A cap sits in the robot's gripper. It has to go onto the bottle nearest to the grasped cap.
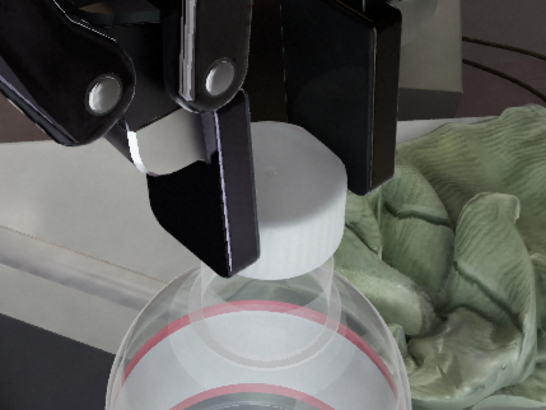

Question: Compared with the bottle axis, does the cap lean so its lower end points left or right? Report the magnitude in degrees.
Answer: 0 deg
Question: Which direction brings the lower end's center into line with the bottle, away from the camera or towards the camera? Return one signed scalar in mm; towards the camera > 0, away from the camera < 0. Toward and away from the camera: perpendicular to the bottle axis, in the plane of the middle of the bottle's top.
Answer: +7.1
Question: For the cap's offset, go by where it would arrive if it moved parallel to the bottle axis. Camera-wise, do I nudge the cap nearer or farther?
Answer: nearer
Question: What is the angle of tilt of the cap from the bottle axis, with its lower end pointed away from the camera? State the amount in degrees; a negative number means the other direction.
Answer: -1
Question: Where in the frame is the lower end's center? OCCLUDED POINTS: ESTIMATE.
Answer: (268, 221)
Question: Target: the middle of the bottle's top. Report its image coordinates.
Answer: (265, 302)
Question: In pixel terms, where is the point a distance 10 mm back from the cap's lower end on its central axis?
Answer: (269, 182)
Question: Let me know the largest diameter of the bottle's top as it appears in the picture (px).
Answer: 153 px
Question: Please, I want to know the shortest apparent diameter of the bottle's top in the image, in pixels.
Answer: 121 px
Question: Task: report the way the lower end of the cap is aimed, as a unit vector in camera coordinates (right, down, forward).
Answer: [-0.04, 0.66, 0.75]
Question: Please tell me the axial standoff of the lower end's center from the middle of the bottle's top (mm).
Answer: 14.9 mm
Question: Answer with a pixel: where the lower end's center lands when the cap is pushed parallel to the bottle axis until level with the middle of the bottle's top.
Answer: (265, 272)
